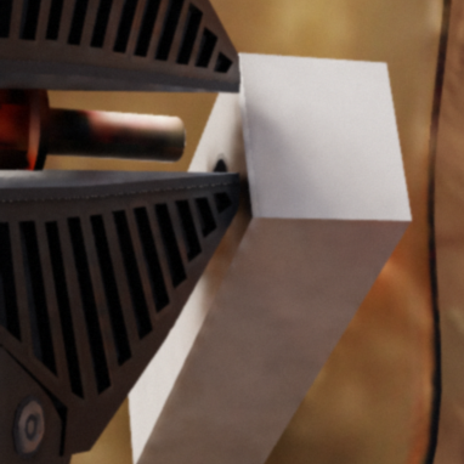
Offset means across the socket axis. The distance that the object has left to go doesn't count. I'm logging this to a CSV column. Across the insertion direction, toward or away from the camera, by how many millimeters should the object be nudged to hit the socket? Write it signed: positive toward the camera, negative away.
4.6

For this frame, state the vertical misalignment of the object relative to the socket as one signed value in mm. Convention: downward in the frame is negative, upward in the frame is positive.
+6.9 mm

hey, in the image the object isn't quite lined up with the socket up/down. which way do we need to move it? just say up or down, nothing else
down

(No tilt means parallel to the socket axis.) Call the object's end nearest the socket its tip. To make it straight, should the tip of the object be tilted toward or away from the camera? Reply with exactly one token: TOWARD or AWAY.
TOWARD

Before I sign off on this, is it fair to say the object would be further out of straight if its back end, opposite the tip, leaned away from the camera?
No

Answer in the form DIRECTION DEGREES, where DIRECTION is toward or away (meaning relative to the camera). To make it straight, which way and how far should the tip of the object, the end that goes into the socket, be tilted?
toward 8
